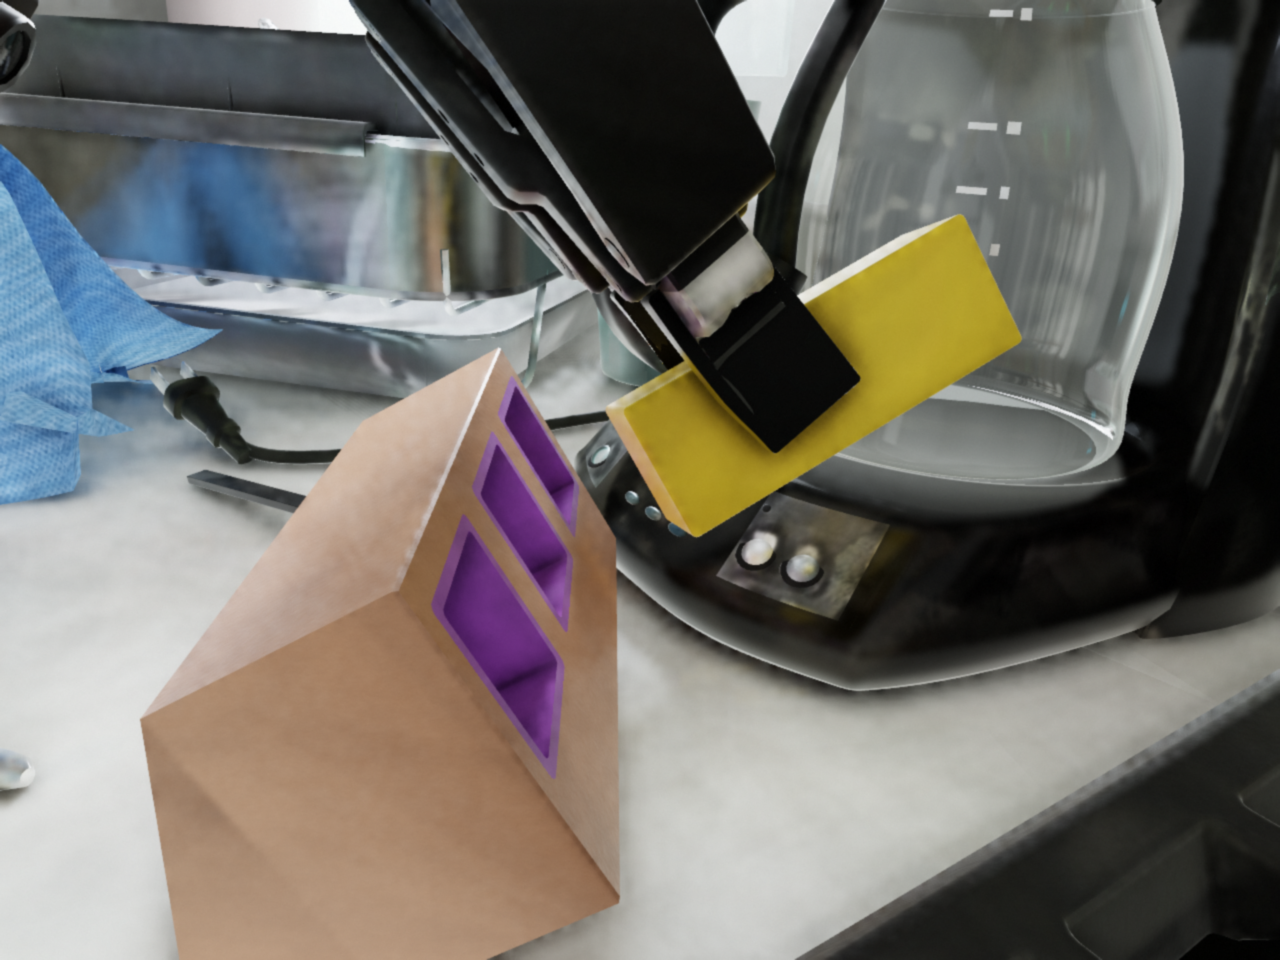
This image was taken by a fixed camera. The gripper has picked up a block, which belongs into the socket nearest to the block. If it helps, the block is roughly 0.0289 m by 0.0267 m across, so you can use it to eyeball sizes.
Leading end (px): [646, 470]
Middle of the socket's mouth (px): [527, 527]
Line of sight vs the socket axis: 73.7°
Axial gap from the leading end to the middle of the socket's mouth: 27 mm
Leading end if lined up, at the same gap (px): [643, 469]
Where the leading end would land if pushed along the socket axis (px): [533, 527]

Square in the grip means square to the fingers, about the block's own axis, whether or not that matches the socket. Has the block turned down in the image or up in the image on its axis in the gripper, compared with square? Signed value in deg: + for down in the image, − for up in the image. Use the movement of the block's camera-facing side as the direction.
-6.4

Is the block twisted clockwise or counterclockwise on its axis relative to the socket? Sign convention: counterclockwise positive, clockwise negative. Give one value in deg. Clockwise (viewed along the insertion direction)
-11.0

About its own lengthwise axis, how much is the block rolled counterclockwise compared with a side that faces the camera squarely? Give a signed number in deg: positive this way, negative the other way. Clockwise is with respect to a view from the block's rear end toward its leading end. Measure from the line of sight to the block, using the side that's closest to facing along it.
9.3

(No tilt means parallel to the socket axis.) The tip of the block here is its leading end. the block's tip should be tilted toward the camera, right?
no

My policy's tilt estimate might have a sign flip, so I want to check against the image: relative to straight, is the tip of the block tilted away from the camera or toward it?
The tip is tilted toward the camera.

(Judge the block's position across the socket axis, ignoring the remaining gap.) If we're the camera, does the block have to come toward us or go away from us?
toward us

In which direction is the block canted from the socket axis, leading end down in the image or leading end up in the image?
Down

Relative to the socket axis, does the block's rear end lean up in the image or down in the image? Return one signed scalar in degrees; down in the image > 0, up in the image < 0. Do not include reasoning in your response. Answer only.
-3.8
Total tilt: 15.7°
